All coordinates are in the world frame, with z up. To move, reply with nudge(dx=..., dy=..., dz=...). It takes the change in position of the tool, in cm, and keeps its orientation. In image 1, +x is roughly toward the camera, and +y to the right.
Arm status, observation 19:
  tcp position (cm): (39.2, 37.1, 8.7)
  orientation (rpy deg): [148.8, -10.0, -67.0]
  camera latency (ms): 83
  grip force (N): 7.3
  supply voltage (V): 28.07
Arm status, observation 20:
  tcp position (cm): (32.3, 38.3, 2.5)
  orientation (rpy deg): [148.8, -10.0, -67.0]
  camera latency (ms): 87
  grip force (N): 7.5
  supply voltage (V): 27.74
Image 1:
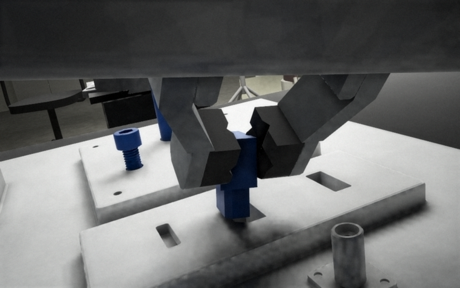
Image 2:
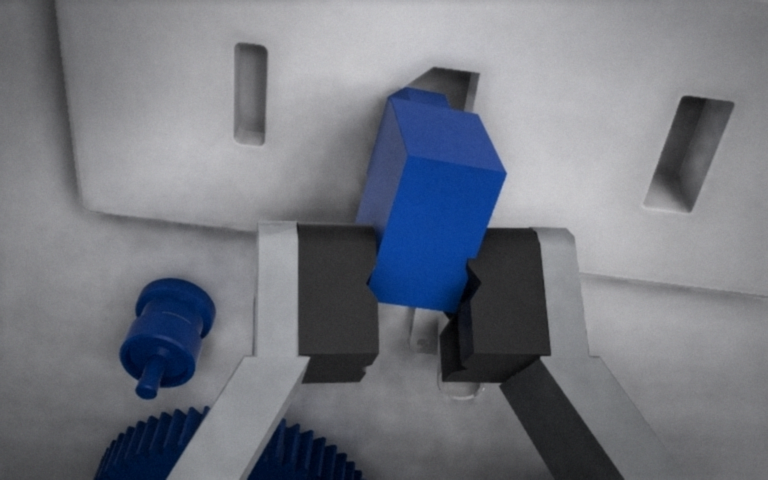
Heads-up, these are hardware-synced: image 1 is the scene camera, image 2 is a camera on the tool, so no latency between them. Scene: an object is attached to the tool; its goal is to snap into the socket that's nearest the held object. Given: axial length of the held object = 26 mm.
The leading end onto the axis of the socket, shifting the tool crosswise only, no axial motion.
nudge(dx=-0.3, dy=0.3, dz=0.0)

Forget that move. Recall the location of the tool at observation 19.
(39.2, 37.1, 8.7)

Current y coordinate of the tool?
38.3
